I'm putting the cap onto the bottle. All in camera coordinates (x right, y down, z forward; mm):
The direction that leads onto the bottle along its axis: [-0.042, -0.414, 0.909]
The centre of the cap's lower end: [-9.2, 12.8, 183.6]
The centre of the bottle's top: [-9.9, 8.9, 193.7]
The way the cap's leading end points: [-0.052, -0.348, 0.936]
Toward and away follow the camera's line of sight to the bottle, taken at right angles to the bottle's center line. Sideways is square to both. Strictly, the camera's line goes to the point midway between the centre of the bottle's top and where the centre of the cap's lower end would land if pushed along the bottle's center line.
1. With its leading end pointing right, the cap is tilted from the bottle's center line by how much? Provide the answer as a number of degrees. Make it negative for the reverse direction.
0
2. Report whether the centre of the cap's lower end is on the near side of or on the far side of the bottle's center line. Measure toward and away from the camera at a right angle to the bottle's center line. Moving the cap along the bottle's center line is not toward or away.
near side
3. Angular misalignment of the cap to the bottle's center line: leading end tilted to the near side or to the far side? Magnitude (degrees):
4 deg to the far side
